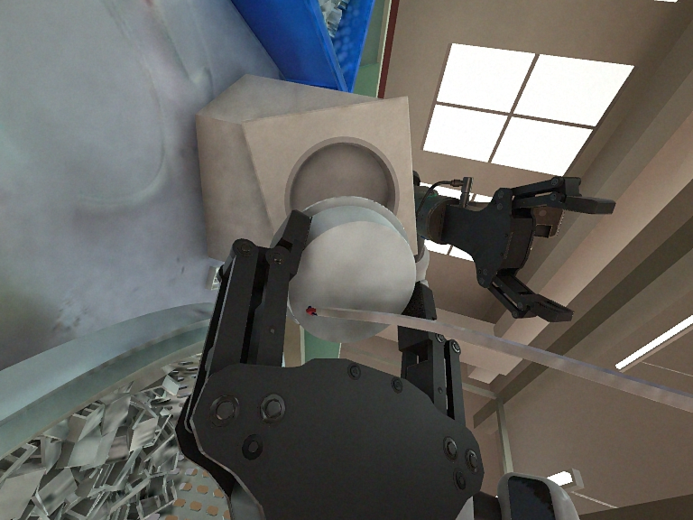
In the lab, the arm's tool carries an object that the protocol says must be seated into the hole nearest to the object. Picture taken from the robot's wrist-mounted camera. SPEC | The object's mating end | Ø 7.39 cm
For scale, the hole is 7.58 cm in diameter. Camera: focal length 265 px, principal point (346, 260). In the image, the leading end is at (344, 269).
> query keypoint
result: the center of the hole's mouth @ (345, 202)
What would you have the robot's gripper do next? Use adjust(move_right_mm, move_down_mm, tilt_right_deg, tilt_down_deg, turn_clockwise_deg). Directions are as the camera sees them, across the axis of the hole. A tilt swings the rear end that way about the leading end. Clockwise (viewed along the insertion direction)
adjust(18.3, -24.7, 1, -1, 0)

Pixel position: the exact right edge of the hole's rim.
(395, 199)

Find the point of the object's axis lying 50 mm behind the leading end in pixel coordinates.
(384, 326)

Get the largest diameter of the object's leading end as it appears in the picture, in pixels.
146 px

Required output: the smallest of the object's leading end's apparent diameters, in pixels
129 px

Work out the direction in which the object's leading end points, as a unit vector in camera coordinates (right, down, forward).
[-0.28, -0.35, 0.89]

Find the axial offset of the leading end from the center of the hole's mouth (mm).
58.1 mm

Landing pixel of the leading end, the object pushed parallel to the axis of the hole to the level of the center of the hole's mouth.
(320, 238)

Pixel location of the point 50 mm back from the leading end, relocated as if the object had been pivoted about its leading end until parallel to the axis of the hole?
(385, 324)
